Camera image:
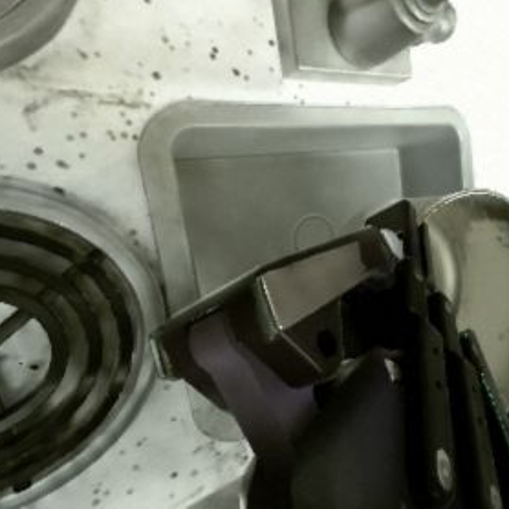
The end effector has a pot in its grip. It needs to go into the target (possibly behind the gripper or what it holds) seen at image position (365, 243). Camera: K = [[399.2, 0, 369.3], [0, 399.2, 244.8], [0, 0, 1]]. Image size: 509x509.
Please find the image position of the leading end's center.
(386,299)
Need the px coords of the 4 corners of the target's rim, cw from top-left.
(166,127), (460,123), (472,306), (223,424)
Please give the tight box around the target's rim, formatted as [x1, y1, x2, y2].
[166, 123, 472, 424]
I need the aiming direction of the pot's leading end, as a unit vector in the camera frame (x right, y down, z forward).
[-0.61, -0.12, 0.78]
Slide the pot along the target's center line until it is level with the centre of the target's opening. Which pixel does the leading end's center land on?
(345,288)
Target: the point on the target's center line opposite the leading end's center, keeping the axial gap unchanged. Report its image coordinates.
(408,248)
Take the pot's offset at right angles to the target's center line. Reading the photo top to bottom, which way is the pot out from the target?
Toward the bottom
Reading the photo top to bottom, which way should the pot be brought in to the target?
Toward the top
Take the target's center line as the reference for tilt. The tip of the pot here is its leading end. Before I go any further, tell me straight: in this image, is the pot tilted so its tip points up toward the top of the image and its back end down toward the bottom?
Yes
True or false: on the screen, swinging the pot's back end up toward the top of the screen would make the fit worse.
False
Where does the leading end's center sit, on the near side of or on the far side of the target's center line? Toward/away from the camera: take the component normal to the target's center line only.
near side
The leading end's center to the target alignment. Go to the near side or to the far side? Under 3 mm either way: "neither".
far side
